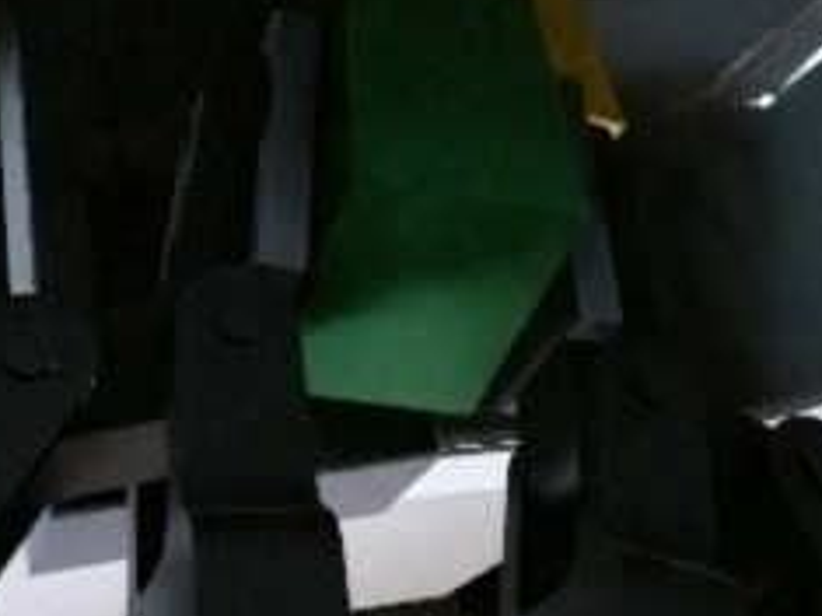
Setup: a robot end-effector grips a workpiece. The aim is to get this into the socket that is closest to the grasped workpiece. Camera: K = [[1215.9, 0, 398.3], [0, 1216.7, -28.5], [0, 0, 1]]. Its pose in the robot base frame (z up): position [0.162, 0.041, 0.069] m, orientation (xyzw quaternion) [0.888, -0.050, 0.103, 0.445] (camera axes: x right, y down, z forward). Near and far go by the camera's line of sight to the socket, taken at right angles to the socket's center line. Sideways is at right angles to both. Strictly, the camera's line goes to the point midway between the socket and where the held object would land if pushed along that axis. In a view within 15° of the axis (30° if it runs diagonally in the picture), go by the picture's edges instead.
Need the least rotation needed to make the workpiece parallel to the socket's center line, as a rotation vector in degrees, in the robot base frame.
[11, -4, 3]
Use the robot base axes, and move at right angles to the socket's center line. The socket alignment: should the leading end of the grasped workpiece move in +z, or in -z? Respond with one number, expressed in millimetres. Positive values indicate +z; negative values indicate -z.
-7.3
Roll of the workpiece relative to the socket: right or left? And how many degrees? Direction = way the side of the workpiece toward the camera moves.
14° left
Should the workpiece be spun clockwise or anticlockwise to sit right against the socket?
anticlockwise
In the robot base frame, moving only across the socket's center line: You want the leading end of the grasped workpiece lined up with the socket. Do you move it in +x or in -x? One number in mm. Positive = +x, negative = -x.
-17.2
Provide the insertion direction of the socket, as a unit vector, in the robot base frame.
[-0.33, -0.95, 0.00]
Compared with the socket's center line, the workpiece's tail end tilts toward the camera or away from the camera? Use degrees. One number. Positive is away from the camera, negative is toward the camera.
11
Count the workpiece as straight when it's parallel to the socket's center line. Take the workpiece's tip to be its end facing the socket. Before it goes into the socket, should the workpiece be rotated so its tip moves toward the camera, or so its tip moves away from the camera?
It should be rotated so its tip moves away from the camera.
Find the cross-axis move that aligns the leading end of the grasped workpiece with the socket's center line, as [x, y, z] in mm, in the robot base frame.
[-17.2, 5.9, -7.3]
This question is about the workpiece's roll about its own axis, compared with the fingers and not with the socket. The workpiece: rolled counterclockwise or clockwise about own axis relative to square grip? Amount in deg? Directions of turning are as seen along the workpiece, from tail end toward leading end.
1° counterclockwise
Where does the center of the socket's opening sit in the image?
[203, 259]
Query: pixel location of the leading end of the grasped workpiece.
[359, 273]
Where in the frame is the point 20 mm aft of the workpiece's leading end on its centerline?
[408, 169]
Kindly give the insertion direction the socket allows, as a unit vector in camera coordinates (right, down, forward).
[-0.32, 0.63, 0.71]
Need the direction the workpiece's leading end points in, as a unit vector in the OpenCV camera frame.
[-0.32, 0.77, 0.56]
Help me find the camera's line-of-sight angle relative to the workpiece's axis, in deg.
43
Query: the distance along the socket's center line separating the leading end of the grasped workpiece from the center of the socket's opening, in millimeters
8.1
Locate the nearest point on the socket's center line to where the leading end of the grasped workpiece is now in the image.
[215, 230]
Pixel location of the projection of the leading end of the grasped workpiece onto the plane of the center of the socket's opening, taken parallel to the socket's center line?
[341, 299]
